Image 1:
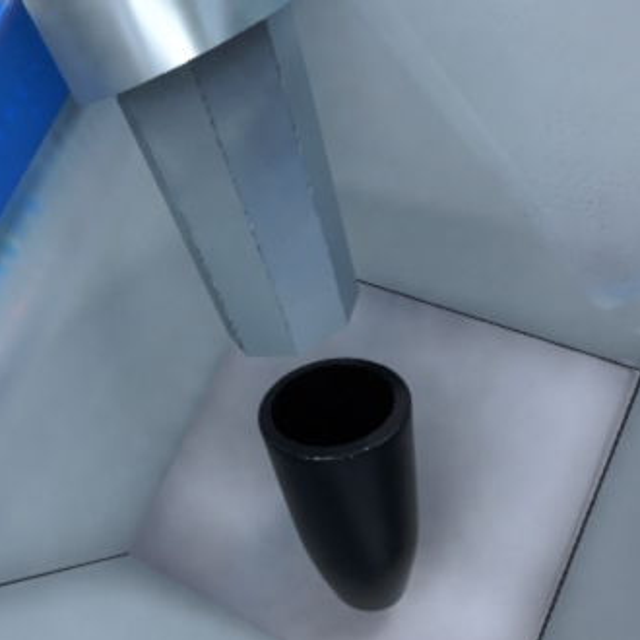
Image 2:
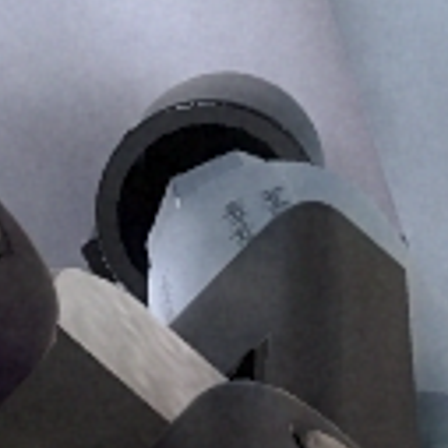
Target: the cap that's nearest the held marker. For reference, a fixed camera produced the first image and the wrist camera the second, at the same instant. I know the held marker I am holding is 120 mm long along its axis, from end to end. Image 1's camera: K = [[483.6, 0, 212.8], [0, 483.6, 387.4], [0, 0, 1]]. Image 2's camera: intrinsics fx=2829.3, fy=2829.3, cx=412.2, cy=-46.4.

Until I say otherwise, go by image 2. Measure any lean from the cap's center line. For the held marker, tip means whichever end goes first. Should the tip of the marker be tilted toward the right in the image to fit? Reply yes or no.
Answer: yes
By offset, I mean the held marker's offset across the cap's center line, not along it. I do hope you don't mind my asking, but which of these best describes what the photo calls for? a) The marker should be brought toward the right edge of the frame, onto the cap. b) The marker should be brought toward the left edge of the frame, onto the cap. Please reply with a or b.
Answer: b
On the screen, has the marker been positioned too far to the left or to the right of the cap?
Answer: It has been positioned too far to the right.
